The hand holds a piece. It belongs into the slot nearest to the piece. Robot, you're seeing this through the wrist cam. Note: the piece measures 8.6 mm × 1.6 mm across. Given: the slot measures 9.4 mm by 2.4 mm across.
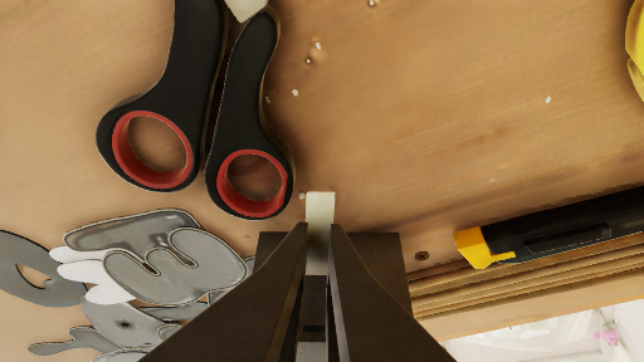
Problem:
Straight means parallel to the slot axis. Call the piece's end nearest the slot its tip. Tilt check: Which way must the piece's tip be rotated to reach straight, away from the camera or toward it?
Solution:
The tip must be rotated 15° away from the camera.
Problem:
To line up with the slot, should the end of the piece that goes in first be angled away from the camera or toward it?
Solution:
away
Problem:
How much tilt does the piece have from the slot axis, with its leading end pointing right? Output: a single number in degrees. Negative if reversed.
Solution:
-5
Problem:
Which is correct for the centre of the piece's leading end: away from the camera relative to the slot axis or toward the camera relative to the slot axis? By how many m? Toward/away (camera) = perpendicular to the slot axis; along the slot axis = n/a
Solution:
0.0084 m away
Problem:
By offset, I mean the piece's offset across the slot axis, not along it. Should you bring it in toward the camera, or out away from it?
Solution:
In toward the camera
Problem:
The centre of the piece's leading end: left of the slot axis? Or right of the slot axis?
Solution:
right
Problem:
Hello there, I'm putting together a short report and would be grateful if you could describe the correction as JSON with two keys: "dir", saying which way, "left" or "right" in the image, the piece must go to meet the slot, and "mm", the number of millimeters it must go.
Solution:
{"dir": "left", "mm": 1.2}
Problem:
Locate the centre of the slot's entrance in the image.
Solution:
[315, 328]
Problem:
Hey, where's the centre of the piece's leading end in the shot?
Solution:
[316, 274]
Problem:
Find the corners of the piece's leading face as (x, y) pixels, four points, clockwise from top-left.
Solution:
[303, 271], [329, 273], [329, 276], [303, 275]
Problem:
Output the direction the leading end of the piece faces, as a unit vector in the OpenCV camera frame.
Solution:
[-0.04, 0.90, 0.43]
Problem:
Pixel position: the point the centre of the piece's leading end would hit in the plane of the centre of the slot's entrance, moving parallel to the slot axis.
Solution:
[318, 306]
